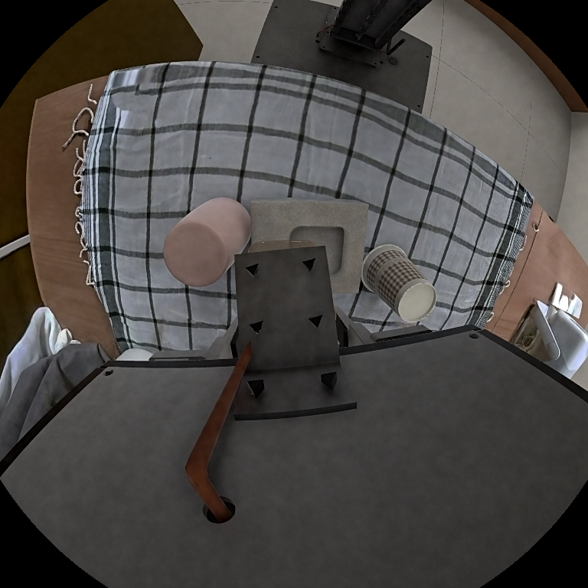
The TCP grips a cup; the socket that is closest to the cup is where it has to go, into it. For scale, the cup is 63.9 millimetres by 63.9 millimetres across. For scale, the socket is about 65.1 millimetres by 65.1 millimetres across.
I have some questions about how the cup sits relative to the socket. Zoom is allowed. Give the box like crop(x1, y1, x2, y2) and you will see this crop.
crop(170, 110, 410, 350)
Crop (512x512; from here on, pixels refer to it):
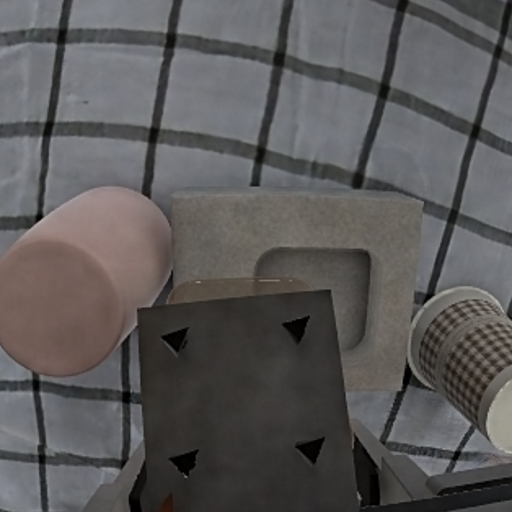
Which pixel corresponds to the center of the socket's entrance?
(317, 310)
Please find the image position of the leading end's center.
(242, 345)
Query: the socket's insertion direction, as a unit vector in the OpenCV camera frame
[-0.06, -0.46, 0.88]
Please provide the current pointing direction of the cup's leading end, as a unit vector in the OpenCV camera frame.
[-0.08, -0.54, 0.84]
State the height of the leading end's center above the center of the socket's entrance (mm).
34.7
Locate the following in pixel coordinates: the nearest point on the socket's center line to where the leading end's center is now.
(329, 335)
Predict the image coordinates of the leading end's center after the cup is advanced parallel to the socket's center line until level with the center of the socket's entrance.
(240, 318)
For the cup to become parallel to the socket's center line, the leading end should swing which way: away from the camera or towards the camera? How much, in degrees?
5.4 degrees away
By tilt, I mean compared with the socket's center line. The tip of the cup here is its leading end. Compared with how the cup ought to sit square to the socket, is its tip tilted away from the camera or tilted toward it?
Toward it
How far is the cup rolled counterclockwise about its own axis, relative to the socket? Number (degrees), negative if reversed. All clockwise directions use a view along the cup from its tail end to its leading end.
1.3
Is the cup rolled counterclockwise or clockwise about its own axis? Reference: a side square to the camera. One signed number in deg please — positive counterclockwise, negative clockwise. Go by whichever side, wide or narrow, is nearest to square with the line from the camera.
-3.1
